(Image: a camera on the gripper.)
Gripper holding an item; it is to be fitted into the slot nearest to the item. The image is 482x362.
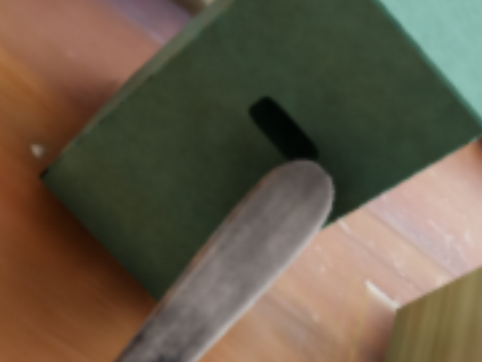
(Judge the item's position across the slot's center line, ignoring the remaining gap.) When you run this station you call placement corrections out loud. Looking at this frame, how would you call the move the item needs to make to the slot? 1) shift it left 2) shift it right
1
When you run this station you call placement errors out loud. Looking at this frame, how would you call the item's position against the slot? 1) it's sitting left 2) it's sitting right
2
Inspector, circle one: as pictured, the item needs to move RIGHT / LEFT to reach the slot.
Left
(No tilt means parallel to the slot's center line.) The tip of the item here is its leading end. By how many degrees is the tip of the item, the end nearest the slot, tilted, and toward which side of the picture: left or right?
5° to the right
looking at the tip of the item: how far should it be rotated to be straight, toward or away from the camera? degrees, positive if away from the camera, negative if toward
+19°
